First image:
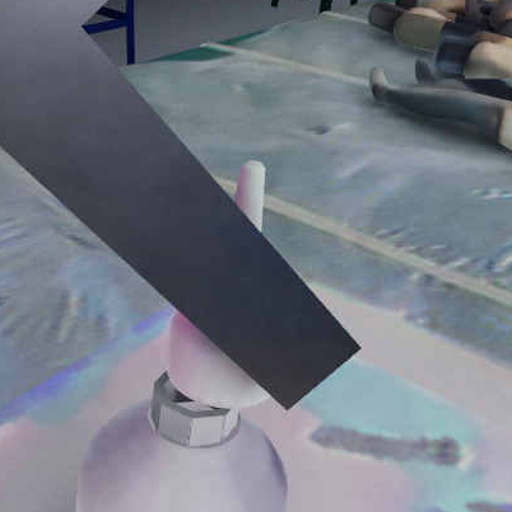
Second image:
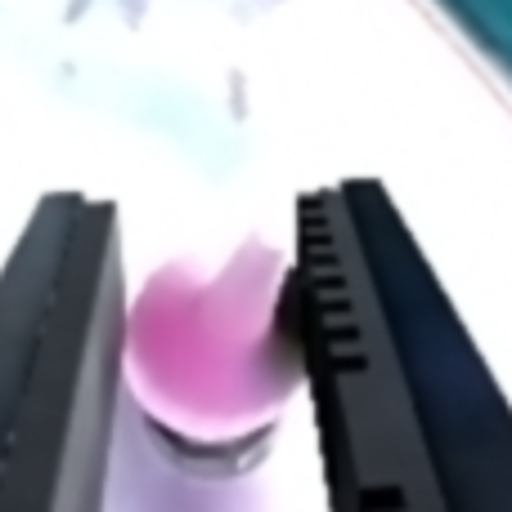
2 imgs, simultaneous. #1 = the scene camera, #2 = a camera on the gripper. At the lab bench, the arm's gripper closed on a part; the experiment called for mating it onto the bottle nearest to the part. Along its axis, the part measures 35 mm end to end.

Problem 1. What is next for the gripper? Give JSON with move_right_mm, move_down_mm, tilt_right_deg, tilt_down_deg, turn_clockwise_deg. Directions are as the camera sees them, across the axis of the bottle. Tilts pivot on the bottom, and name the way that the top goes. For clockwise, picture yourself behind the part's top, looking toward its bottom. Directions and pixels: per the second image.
{"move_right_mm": 0.2, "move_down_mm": 3.7, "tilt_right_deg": -6, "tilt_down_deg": -3, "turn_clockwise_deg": 0}
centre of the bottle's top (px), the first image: (197, 389)
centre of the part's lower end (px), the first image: (222, 373)
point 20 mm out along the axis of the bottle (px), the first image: (213, 272)
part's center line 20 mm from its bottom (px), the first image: (238, 262)
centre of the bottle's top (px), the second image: (212, 397)
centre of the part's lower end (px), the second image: (211, 352)
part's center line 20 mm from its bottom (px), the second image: (238, 293)
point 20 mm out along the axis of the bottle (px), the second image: (214, 335)
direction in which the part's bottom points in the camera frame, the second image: [-0.14, 0.23, 0.96]
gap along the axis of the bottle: 2.5 mm
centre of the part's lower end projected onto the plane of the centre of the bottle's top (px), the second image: (211, 360)
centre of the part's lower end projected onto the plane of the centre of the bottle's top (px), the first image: (220, 386)
